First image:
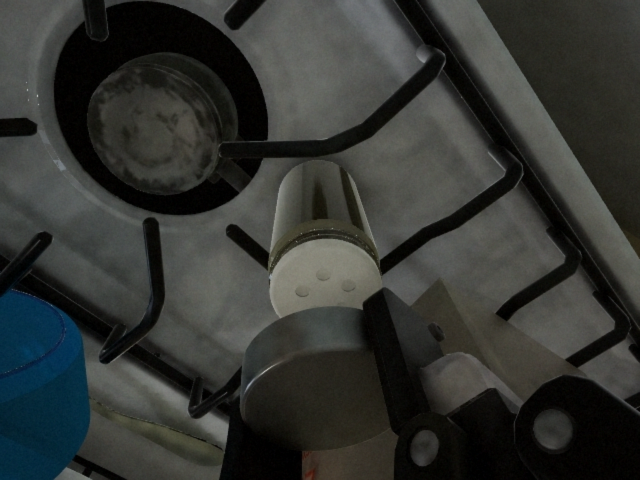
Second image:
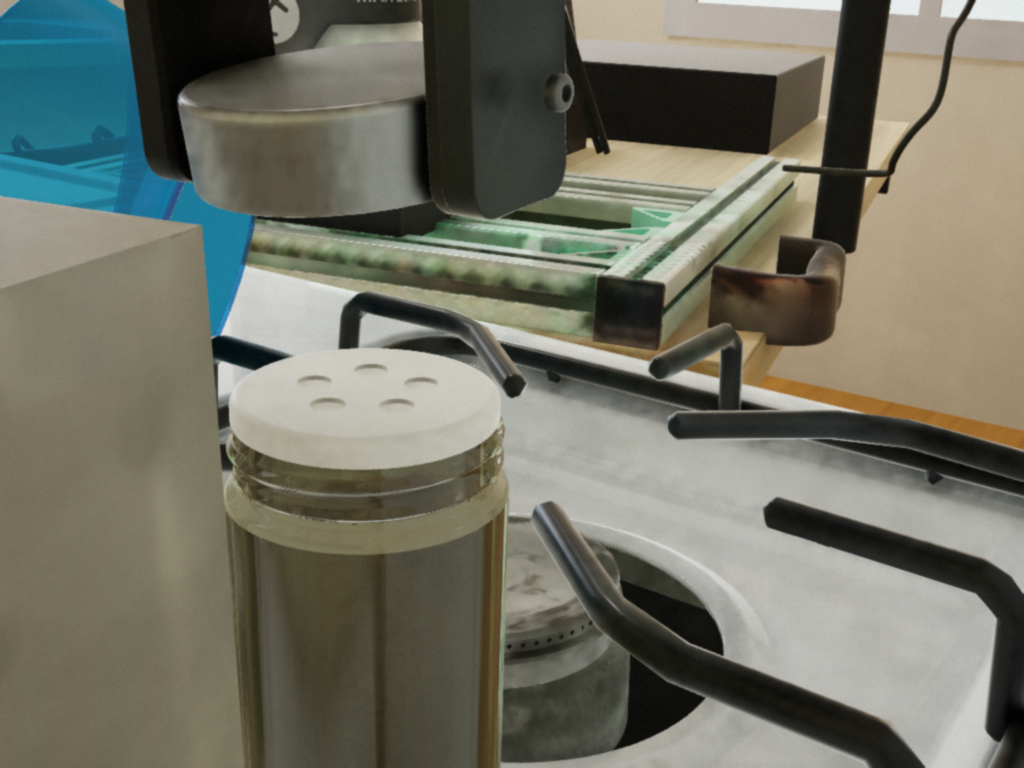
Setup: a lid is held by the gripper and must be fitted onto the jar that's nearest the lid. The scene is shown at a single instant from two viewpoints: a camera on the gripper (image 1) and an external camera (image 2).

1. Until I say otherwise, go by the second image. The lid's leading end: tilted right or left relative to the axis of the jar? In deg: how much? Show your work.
Leading end at (358,167)
10 mm back along its center line: (348,95)
If it were straight, that would be at (357,94)
The difference has a component of 9.0 px left
At about 7.43 px/mm, that's 9.0 / 7.43 = 1.2 mm
Its back end leans asin(1.2 / 10) = 7° that way, so its leading end points right
Answer: 7 degrees right
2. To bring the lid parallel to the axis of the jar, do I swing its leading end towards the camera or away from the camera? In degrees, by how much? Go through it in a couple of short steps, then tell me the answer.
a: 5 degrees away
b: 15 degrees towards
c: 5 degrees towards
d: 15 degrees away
Leading end at (358,167)
10 mm back along its center line: (348,95)
If it were straight, that would be at (357,94)
The difference has a component of 0.8 px towards the camera
At about 0.87 px/mm, that's 0.8 / 0.87 = 0.9 mm
Its back end leans asin(0.9 / 10) = 5° that way, so its leading end points away from the camera
Answer: c
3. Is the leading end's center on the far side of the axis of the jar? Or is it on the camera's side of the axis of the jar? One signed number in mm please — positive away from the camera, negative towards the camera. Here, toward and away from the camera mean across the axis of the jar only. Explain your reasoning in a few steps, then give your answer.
The second image: leading end at (358,167), jar at (366,387)
The first image: leading end at (323,363), jar at (326,294)
Let g be the gap along the axis, d the offset away from the second image's camera, and s the offset to the right in the second image
s ≈ -0.8 mm
In the second image it looks 30.6 mm out along the axis: 0.94 g + 0.35 d = 30.6
In the first image it looks -2.4 mm across the axis (right is positive): -0.98 d + 0.19 s = -2.4
Solving: g = 31.7 mm, d = 2.3 mm
Answer: 2.3
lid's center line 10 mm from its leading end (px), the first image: (328,395)
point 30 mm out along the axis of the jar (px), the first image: (331,356)
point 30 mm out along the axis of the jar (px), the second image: (364,183)
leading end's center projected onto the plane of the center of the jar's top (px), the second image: (360,382)
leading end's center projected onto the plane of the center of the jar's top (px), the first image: (319,295)
